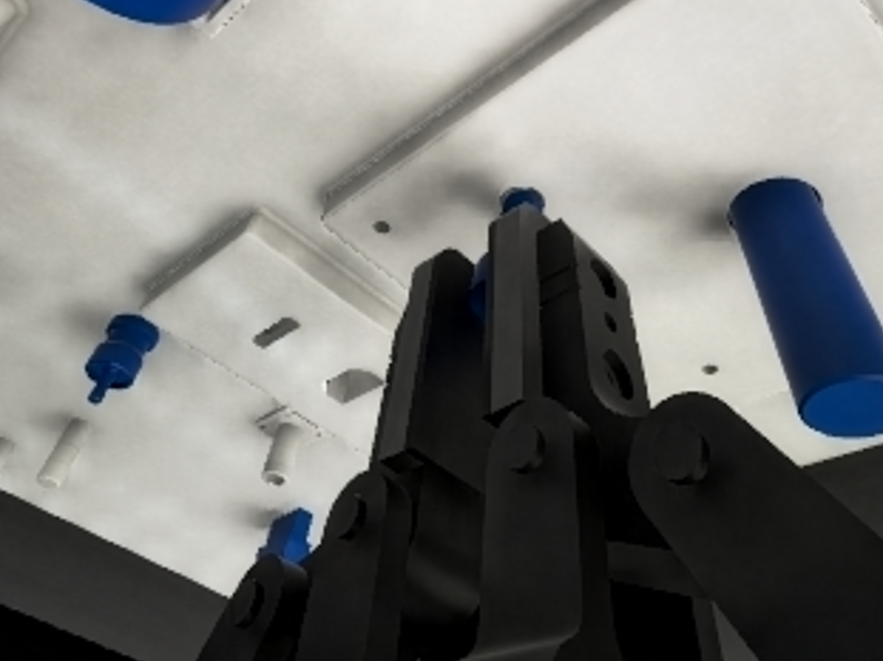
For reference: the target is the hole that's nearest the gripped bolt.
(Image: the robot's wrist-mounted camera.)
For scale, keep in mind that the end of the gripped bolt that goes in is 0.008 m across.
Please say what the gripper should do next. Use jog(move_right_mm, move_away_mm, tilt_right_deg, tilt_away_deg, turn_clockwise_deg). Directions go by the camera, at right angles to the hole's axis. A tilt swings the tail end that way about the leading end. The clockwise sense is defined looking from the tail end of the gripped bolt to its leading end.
jog(-0.2, -0.1, 5, 7, 0)
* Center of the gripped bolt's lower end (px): (522, 206)
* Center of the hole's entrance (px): (522, 202)
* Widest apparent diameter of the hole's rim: 43 px
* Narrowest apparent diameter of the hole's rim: 32 px
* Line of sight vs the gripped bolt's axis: 36°
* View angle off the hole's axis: 43°
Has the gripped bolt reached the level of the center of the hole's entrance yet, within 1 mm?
Yes
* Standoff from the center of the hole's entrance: 0.9 mm
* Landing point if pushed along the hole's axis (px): (523, 203)
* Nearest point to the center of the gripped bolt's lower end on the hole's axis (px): (522, 206)
